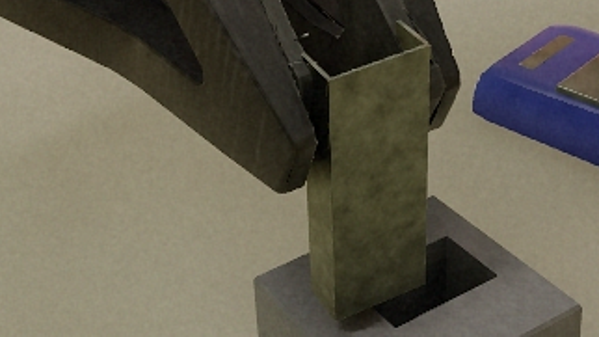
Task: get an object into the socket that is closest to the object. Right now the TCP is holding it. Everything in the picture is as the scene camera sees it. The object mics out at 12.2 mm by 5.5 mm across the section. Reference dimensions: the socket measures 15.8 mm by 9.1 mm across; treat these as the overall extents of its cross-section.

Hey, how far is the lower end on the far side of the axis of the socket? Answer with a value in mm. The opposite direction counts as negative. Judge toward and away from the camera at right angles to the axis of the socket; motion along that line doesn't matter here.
-5.5
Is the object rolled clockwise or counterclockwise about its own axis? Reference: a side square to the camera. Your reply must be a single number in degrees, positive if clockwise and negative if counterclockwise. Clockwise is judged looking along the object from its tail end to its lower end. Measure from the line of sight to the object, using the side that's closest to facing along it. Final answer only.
-32
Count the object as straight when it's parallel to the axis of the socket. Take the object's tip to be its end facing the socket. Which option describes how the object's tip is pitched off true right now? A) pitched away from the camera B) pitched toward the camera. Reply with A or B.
A
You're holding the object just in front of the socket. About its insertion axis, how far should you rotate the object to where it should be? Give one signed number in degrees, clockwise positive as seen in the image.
-5°
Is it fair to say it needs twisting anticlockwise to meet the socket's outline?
Yes
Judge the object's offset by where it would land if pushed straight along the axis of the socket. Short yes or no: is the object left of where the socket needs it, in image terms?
Yes
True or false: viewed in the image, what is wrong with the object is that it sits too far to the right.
False
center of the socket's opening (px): (422, 279)
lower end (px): (368, 287)
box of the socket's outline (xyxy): [346, 235, 498, 328]
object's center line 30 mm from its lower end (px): (365, 80)
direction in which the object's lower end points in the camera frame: [0.11, 0.88, 0.47]
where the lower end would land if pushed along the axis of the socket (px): (369, 308)
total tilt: 5°
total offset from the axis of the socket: 8.3 mm
